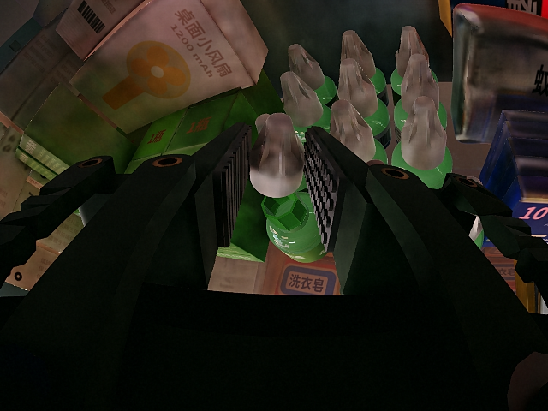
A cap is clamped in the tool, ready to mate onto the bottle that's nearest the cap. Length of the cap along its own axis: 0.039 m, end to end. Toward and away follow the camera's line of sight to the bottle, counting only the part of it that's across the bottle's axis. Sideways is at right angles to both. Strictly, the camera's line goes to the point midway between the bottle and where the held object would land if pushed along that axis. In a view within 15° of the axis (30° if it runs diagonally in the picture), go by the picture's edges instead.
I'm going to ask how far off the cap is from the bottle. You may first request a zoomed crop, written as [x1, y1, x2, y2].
[160, 120, 340, 300]
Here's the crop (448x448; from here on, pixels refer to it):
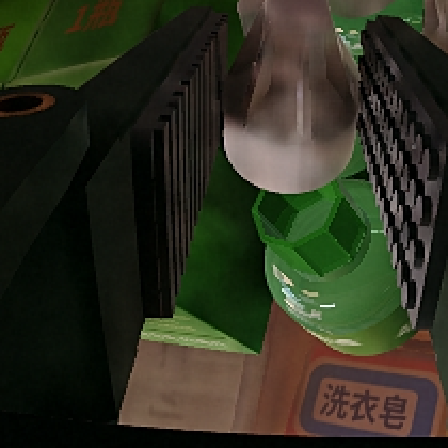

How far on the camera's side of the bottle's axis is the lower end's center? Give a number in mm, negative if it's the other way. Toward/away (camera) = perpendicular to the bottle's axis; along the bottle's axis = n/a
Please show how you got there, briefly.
Lower end at (289, 137), bottle at (296, 203)
Gap along the axis ≈ 11.1 mm
Pushed straight on, it lands at (309, 164)
Its miss has a component of 21.1 px further from the camera
Scale that way ≈ 3.58 px/mm
Offset = 21.1 / 3.58 = 5.9 mm
Answer: -5.9

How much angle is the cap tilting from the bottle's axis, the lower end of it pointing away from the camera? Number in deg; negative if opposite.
16
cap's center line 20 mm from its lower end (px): (293, 75)
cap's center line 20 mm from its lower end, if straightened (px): (244, 79)
